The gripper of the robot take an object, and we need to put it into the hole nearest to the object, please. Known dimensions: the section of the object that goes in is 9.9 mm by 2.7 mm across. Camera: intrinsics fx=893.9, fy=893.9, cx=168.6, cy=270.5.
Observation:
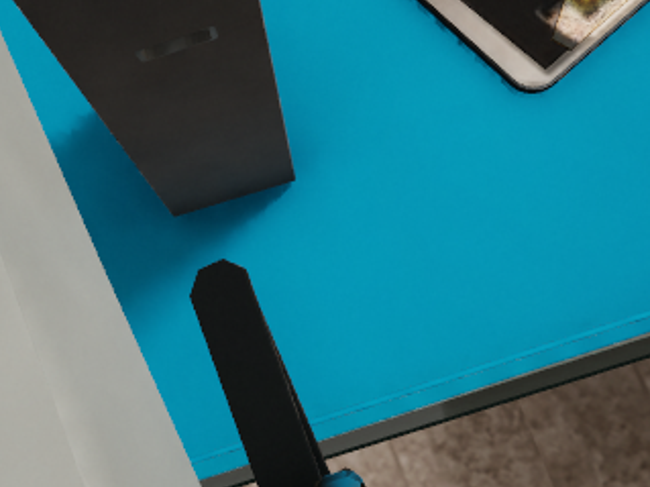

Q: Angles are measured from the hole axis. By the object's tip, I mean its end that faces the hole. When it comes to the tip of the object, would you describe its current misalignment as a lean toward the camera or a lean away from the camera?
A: Toward

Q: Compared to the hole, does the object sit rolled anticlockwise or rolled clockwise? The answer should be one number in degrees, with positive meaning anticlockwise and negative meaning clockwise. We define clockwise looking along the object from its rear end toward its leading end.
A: +16

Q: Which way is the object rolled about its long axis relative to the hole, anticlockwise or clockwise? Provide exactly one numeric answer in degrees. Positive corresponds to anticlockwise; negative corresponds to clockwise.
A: +16

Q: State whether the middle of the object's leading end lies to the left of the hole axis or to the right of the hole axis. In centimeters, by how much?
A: Left, 0.34 cm

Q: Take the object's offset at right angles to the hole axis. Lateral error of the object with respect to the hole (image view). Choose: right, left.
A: Left

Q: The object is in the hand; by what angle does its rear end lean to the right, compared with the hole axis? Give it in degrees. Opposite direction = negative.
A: +6

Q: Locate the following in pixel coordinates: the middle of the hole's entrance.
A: (176,44)

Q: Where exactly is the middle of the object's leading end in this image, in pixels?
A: (212,262)

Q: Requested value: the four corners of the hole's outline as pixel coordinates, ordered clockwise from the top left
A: (140,50), (208,28), (212,39), (145,60)

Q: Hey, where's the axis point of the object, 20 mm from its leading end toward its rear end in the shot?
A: (262,393)

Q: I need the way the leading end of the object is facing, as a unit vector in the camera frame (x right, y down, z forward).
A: [-0.35, -0.93, 0.15]

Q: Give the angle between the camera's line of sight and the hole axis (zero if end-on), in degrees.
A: 62°

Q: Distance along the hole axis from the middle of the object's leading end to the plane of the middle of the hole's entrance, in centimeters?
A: 3.46 cm

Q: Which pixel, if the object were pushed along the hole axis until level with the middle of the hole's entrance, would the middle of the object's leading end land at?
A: (155,51)

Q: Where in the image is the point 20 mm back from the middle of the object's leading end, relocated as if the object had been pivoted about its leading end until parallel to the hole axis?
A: (248,397)
